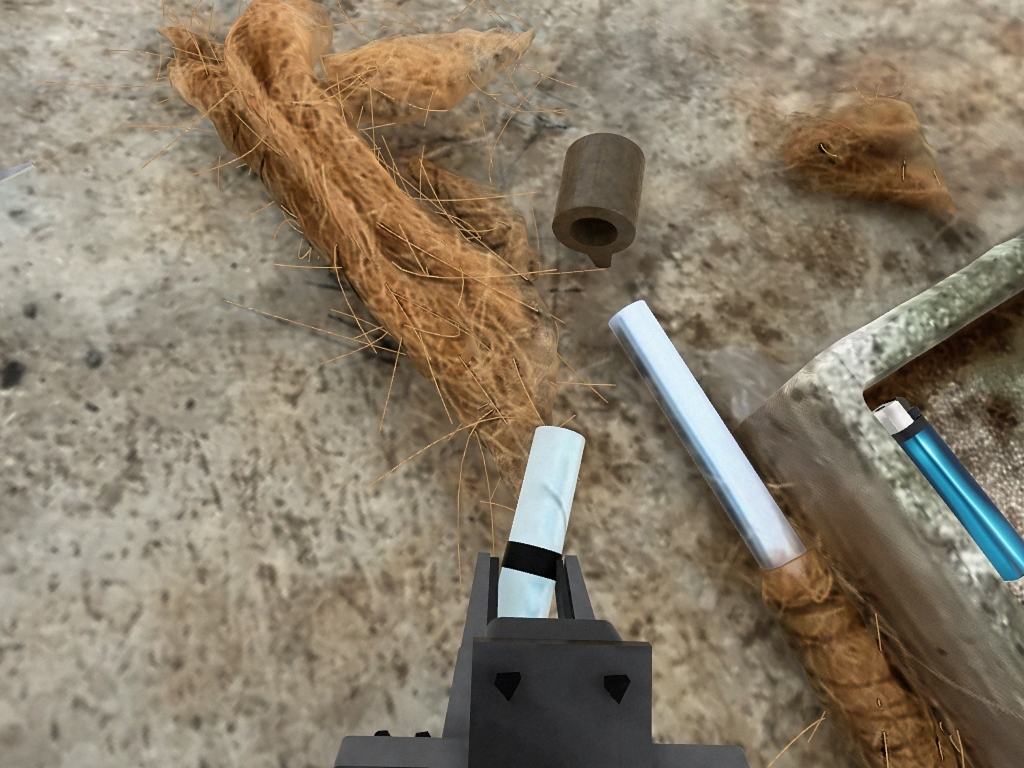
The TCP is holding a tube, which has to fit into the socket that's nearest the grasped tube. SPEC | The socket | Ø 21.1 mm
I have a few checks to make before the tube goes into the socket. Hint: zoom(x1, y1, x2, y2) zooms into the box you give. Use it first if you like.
zoom(260, 20, 790, 550)
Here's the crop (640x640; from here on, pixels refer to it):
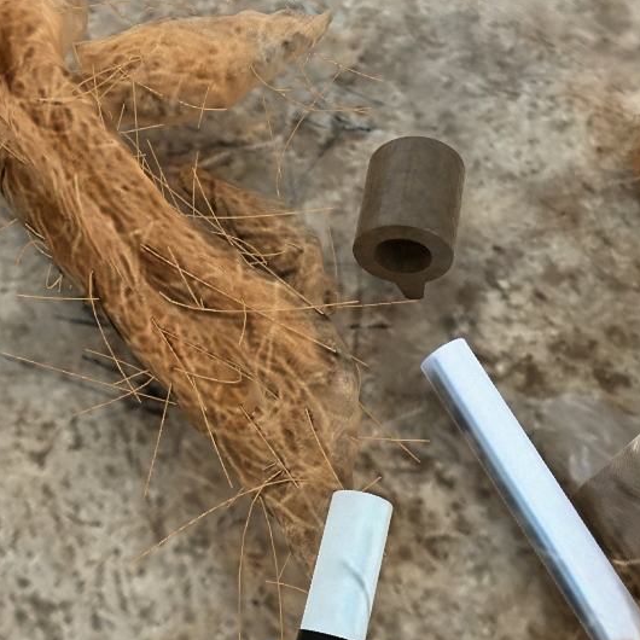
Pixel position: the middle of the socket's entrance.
(402, 256)
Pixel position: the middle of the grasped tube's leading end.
(362, 500)
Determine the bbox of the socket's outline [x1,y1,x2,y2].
[373, 238, 432, 273]
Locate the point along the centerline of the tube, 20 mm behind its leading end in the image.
(348, 563)
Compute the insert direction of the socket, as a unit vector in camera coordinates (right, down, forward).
[0.18, -0.94, 0.30]
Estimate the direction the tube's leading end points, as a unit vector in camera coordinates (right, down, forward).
[0.24, -0.91, 0.34]
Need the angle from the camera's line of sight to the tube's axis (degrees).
74.1°
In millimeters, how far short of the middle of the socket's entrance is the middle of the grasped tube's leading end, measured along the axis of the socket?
91 mm
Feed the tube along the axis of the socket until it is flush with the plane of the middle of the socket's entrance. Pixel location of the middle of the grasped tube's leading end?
(403, 250)
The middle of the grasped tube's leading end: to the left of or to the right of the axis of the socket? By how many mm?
0 mm
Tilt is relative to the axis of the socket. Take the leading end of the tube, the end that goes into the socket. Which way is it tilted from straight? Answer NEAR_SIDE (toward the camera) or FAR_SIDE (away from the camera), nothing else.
FAR_SIDE
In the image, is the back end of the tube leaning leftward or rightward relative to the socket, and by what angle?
Leftward, 3.3°
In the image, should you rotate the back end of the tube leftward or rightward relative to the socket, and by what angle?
Rightward, 3.3°
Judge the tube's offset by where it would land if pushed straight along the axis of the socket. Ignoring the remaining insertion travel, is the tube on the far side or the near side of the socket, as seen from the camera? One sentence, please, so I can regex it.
It is on the near side.
